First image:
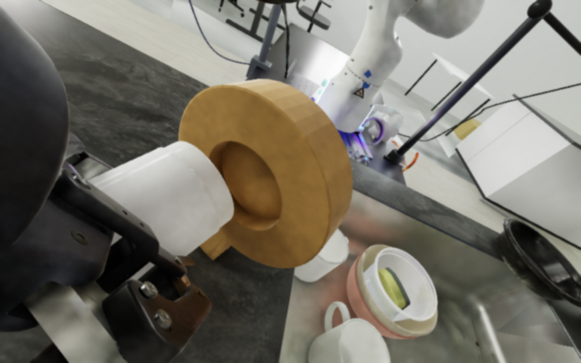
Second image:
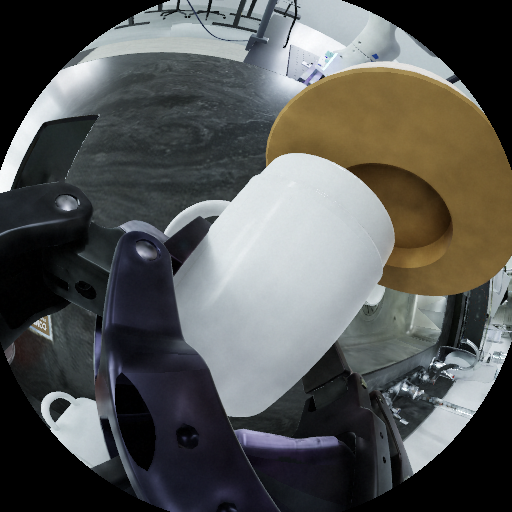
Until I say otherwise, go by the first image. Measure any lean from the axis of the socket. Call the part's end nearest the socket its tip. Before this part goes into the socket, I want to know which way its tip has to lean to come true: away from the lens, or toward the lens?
Away from the lens
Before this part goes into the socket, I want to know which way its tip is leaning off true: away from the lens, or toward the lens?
Toward the lens
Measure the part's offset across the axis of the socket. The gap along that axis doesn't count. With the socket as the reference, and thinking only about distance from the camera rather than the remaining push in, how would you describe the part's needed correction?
Closer to the camera
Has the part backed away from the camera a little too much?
Yes
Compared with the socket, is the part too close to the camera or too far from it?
Too far
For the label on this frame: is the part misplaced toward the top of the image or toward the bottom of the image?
Top
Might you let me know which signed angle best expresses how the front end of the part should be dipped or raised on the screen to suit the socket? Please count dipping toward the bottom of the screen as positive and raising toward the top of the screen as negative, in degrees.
+4°
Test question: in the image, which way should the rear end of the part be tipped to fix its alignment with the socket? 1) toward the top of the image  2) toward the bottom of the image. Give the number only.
1
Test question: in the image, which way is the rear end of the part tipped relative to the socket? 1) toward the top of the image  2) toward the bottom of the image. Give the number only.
2
